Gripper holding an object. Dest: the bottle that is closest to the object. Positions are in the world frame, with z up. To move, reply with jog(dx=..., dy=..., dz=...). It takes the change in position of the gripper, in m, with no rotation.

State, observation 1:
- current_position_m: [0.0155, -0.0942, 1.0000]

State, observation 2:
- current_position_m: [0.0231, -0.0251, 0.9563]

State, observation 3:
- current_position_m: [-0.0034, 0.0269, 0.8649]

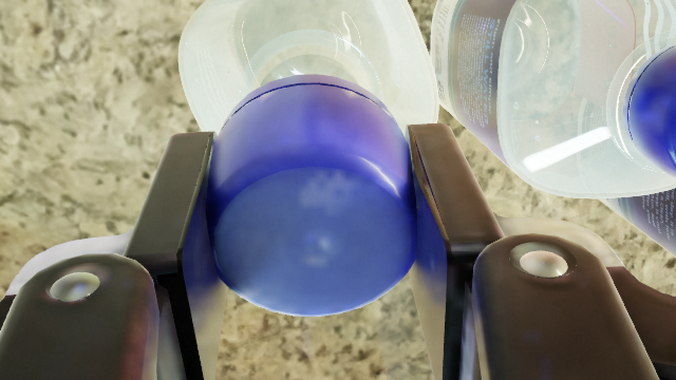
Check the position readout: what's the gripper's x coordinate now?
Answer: -0.0034 m
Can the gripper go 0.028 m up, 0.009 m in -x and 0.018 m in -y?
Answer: jog(dx=-0.0090, dy=-0.0180, dz=0.0280)
